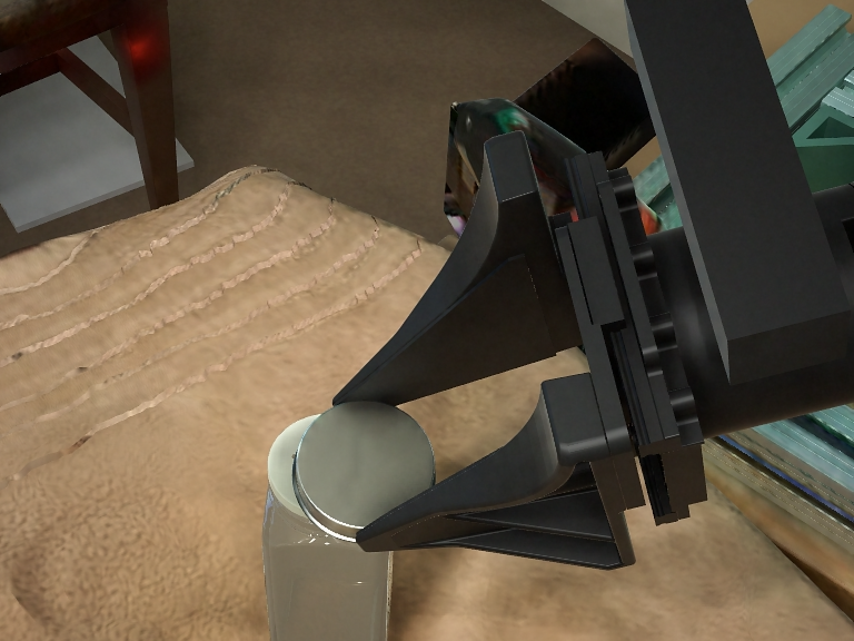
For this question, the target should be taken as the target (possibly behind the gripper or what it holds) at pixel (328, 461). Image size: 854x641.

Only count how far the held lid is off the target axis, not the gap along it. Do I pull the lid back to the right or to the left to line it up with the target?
left
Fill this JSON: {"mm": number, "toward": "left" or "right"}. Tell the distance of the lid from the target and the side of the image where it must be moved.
{"mm": 11, "toward": "left"}
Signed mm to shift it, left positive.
11 mm
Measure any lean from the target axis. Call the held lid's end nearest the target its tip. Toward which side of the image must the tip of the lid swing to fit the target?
Right
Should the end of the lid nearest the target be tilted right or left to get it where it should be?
right
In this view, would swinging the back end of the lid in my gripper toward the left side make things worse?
No
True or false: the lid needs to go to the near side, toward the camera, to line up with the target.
False
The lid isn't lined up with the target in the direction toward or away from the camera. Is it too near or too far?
Too near
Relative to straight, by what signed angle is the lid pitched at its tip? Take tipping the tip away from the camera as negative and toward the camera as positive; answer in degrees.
-13°
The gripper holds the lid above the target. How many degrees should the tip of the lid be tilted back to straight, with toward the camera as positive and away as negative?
+13°
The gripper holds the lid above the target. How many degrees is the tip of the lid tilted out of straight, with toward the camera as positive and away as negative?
-13°
